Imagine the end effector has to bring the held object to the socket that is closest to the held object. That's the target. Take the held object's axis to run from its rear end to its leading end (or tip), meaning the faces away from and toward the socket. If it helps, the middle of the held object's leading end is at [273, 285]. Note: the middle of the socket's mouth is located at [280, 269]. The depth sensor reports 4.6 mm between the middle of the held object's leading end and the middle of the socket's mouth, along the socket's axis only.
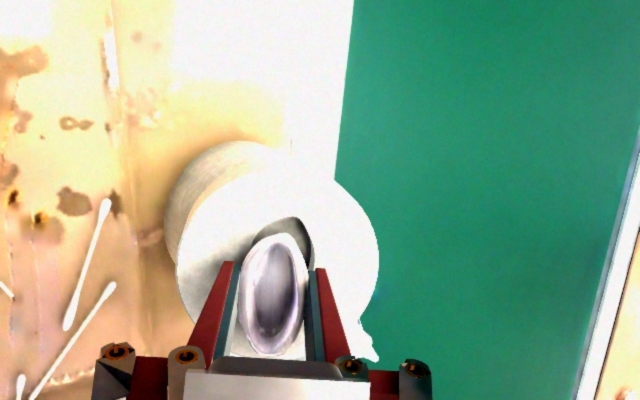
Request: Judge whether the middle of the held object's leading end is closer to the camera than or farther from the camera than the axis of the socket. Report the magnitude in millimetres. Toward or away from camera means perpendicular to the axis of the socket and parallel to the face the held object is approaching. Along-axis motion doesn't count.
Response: 4.6 mm farther
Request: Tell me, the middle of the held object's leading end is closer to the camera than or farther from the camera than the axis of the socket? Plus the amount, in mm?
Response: 4.6 mm farther
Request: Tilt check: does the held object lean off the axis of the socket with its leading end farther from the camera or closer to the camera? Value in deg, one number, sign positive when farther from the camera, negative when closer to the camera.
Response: 8
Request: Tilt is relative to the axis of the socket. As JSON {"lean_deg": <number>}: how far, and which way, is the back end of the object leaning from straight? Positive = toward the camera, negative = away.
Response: {"lean_deg": 8}
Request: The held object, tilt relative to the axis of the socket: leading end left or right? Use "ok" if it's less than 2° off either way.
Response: Right
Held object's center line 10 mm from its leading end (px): [272, 292]
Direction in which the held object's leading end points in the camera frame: [-0.08, -0.11, 0.99]
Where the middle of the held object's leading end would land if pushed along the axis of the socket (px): [272, 281]
